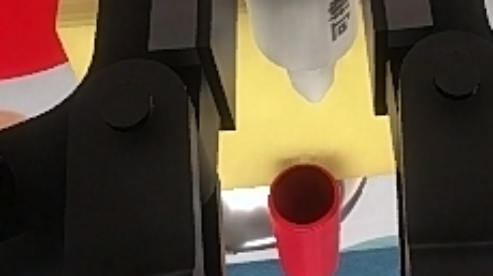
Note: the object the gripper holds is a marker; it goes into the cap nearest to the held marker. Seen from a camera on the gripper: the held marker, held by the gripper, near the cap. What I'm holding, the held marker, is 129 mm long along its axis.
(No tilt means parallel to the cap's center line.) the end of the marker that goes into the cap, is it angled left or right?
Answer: right

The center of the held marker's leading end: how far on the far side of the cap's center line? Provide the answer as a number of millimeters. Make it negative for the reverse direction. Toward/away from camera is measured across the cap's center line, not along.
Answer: 3.9

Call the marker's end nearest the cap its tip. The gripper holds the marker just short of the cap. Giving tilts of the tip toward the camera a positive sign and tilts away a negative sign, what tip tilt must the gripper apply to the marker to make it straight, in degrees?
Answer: +3°

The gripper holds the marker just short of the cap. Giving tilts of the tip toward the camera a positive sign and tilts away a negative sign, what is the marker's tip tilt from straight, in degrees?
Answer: -3°

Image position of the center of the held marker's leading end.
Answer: (314, 96)

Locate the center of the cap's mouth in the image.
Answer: (303, 194)

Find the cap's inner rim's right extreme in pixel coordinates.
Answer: (334, 191)

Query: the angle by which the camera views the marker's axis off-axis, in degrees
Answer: 27°

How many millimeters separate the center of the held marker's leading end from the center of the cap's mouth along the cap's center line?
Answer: 34.2 mm

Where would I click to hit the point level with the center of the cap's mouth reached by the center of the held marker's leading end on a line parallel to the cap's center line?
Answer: (319, 175)

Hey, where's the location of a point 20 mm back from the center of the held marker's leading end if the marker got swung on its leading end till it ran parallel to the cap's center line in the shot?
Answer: (311, 38)
